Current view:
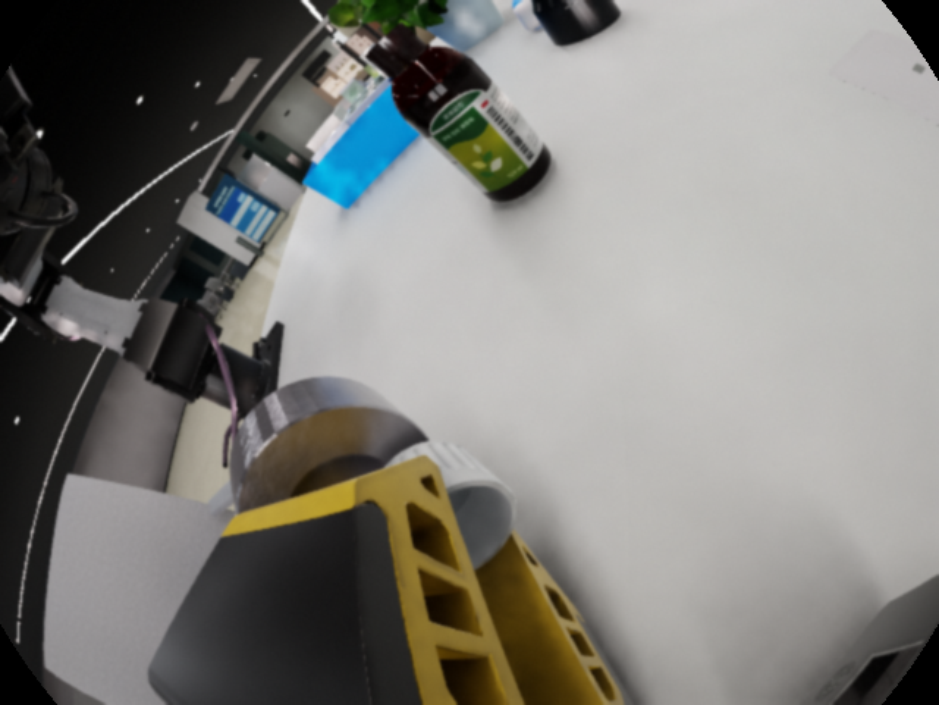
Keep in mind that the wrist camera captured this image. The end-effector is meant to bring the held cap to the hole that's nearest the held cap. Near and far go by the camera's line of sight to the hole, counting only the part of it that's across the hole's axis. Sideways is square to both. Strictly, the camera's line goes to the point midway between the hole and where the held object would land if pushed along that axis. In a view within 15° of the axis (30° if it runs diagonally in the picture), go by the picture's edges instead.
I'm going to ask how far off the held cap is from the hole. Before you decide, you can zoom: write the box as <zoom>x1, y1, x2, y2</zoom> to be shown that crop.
<zoom>190, 300, 530, 640</zoom>
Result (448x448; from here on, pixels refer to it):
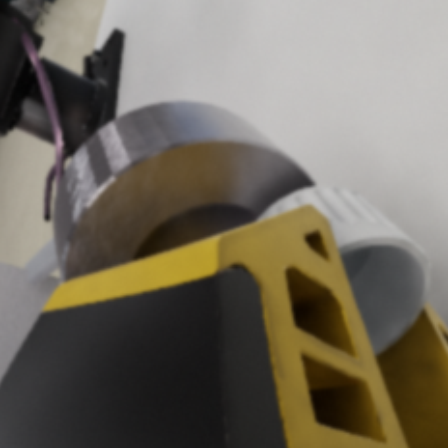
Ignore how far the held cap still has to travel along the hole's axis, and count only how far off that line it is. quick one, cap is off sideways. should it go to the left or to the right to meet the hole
to the left
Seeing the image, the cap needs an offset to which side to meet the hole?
The left
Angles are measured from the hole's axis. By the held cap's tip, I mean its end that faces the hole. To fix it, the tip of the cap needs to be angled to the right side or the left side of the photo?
It needs to be angled to the left side.
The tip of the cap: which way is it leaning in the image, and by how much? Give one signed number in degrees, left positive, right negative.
-7°
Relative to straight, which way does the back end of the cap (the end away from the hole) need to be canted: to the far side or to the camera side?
Far side
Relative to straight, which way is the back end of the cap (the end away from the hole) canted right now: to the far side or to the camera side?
Camera side
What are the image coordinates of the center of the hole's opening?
[207, 272]
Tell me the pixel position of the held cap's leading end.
[311, 247]
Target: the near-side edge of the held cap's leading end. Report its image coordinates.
[277, 196]
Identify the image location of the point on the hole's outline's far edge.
[245, 313]
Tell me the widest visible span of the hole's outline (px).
156
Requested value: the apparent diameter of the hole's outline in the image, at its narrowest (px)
121
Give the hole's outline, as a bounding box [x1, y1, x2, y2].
[128, 203, 278, 332]
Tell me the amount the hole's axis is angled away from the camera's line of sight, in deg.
42
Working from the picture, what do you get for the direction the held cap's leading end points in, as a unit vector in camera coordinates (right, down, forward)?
[-0.47, -0.25, 0.85]
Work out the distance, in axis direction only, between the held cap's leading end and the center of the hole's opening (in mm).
4.1
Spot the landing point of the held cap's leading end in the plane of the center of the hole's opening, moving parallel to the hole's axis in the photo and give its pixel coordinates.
[301, 236]
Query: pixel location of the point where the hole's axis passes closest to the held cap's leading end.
[215, 285]
